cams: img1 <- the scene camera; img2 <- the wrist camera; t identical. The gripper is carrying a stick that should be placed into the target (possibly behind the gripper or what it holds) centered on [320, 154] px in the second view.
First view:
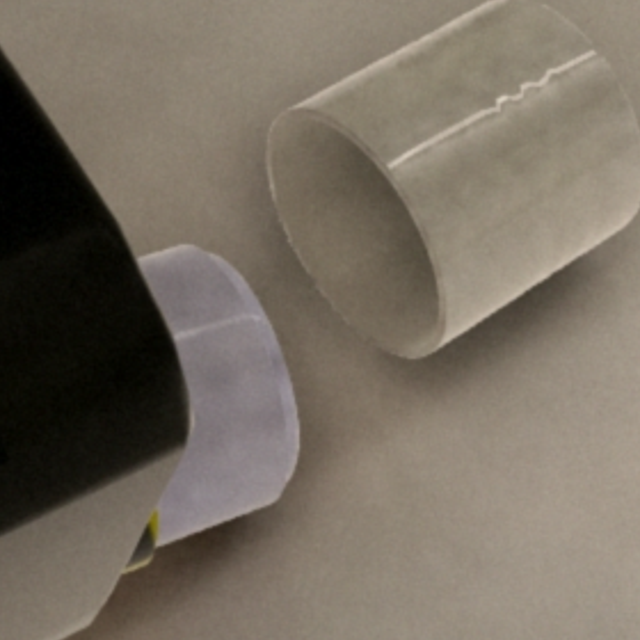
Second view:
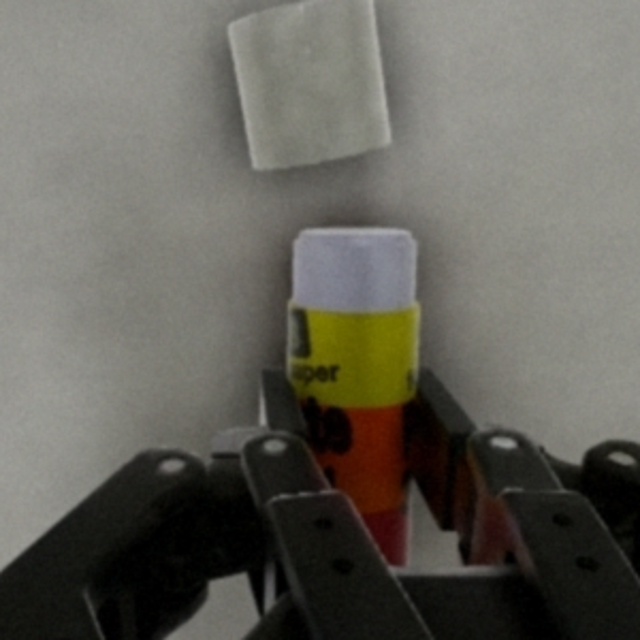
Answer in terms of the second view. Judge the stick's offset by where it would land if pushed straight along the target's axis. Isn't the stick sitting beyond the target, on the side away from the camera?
Yes
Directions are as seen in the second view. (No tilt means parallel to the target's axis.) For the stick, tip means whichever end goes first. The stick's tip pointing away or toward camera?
away
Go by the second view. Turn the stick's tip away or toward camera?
toward
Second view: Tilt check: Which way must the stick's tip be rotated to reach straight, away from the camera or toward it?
The tip must be rotated 7° toward the camera.
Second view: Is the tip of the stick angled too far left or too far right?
Too far right
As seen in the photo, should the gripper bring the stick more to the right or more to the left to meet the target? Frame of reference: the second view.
It should bring it more to the left.
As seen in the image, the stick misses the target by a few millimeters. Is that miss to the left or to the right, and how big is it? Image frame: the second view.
To the right, 5 mm
